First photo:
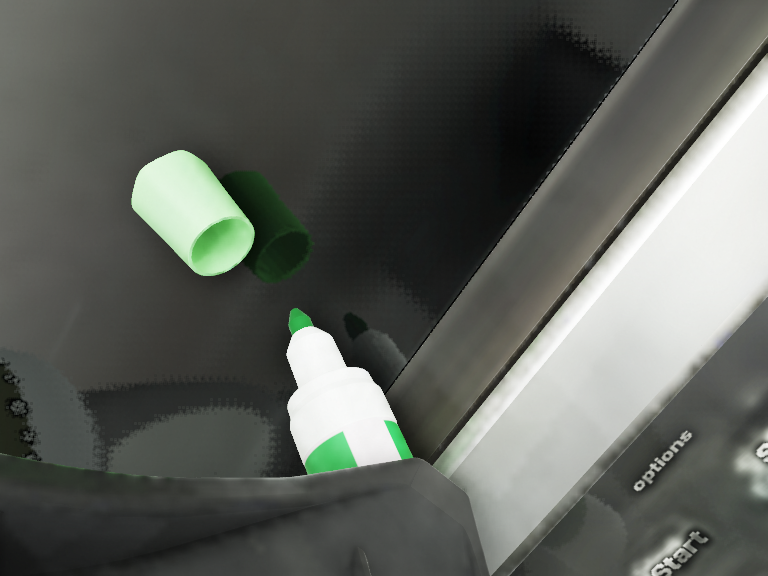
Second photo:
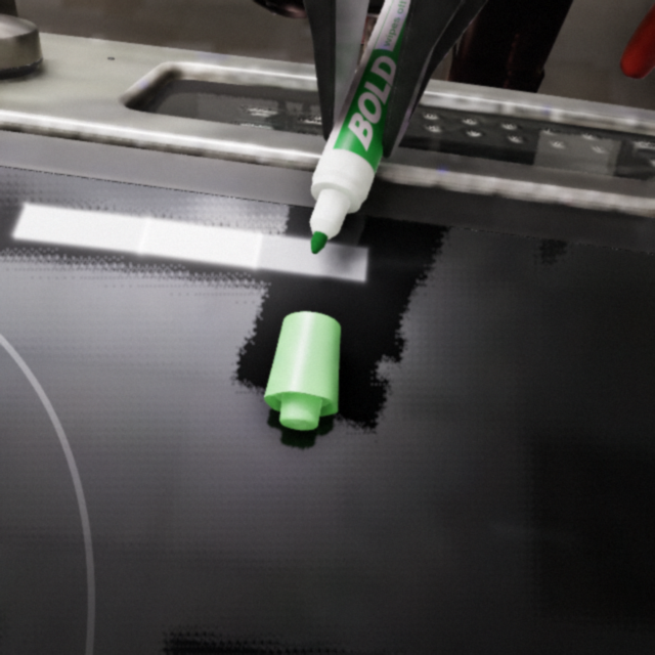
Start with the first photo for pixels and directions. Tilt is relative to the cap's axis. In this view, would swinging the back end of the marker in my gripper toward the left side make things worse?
Yes
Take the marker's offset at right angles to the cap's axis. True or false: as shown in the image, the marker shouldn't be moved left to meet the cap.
False
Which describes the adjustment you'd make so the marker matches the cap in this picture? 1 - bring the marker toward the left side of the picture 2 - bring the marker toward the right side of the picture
1
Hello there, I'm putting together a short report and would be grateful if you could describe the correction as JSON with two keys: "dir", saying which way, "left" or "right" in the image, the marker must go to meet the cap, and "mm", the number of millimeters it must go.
{"dir": "left", "mm": 2}
